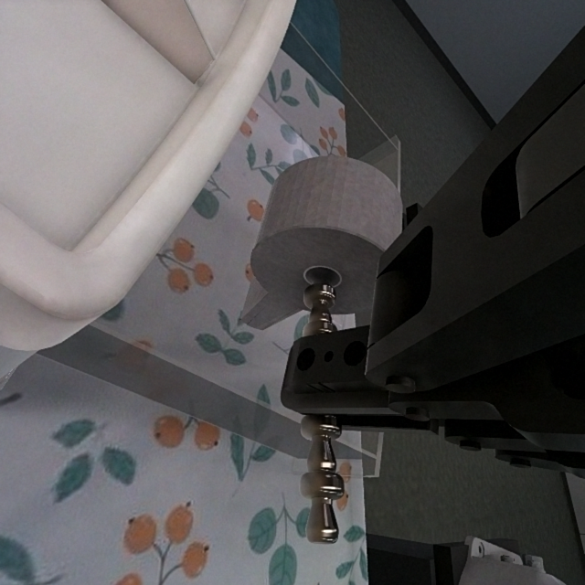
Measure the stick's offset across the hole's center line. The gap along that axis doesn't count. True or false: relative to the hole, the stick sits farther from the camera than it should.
True
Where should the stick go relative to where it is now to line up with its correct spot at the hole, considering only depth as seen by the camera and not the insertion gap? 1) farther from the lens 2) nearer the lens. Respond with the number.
2
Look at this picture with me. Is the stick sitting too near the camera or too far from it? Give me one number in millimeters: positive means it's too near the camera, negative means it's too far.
-4.2 mm
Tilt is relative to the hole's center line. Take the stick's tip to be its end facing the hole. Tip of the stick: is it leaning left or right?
Left.
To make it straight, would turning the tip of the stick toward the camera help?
Yes
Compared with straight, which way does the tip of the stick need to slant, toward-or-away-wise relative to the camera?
Toward the camera
